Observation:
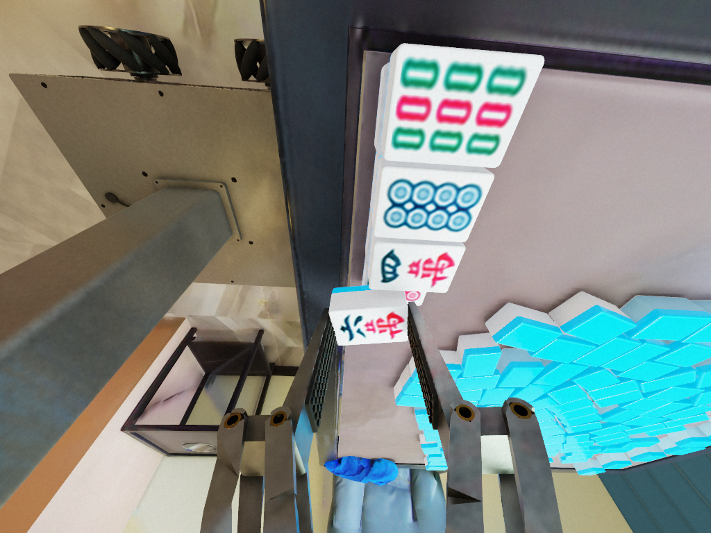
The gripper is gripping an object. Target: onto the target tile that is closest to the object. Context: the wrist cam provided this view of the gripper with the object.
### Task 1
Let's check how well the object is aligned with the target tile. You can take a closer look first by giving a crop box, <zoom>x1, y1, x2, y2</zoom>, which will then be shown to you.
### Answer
<zoom>260, 150, 470, 360</zoom>
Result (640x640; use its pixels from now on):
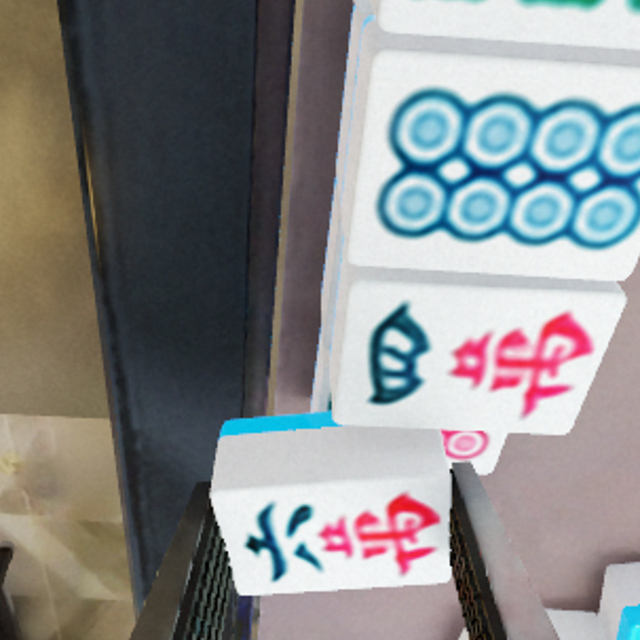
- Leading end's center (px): (332,462)
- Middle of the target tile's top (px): (414,424)
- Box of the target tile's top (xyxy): [309, 363, 531, 477]
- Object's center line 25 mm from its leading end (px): (335,540)
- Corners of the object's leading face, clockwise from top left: (222,417), (431,399), (433,502), (247,516)
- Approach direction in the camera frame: [0.01, -0.62, 0.78]
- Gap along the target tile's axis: 10.3 mm
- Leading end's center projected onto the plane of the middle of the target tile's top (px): (331,433)
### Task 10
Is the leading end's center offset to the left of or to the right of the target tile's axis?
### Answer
Left
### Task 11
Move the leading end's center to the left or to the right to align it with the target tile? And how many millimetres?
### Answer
Right, 21.9 mm
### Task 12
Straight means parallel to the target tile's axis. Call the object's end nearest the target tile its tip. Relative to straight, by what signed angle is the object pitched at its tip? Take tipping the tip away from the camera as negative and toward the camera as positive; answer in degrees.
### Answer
-4°
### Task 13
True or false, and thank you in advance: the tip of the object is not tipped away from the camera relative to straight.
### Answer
False
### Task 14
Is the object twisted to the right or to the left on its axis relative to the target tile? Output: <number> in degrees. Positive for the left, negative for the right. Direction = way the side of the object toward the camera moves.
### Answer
+12
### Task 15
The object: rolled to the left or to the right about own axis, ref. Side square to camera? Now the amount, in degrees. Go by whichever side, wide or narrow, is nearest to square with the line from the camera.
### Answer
Left, 4°
